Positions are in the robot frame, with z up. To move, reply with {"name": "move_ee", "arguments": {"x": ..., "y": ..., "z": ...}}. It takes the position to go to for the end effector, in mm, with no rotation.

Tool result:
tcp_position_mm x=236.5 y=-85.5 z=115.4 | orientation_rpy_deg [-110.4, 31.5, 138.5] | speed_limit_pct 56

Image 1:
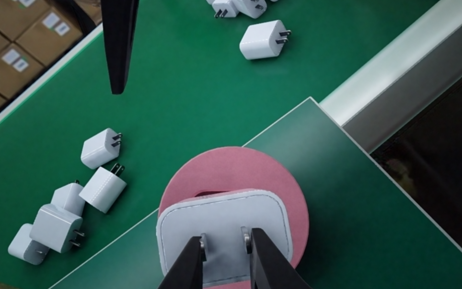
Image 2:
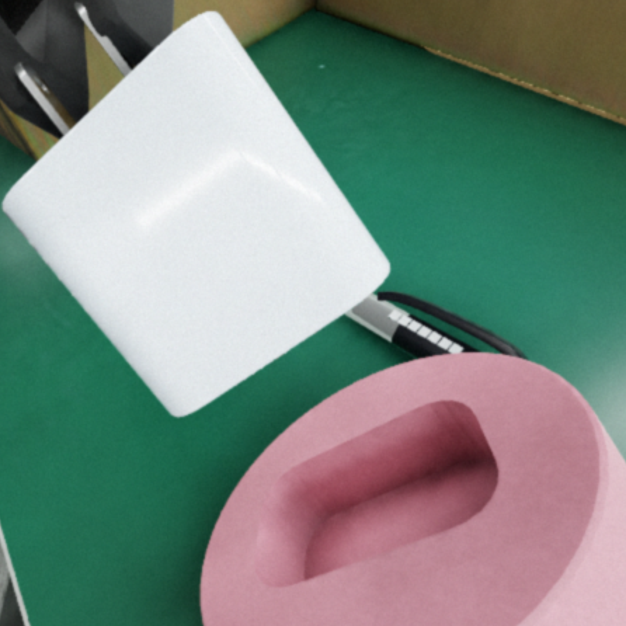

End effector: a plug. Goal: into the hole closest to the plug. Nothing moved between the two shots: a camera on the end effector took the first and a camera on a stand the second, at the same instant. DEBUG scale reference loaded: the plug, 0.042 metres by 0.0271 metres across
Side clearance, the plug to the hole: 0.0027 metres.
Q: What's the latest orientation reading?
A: [-110.4, 31.5, 138.5]
